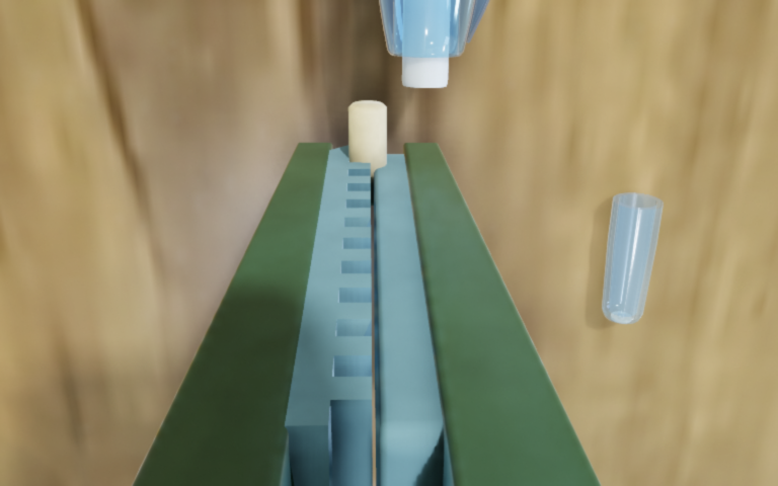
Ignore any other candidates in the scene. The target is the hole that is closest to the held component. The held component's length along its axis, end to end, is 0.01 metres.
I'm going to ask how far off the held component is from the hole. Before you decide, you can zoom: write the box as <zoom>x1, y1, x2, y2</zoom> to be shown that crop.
<zoom>170, 0, 440, 270</zoom>
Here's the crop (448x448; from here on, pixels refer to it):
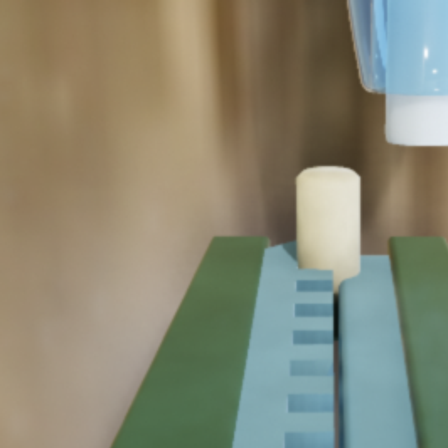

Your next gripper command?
Tilt the held component's rear end 6° closer to the camera, pivoting on its leading end. Shift the held component 0.53 cm right and 0.17 cm farther from the camera. Then push it straight in.

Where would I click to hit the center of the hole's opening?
[423, 141]

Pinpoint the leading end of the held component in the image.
[328, 173]

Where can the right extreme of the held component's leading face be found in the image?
[360, 173]

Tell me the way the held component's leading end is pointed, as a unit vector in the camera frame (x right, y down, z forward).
[0.00, -0.91, -0.41]

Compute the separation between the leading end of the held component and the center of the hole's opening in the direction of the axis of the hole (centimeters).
0.16

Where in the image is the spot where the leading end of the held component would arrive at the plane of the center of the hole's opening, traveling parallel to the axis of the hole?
[327, 144]

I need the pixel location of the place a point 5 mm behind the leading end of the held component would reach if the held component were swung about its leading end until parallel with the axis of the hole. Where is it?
[328, 261]

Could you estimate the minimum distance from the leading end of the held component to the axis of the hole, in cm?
0.56
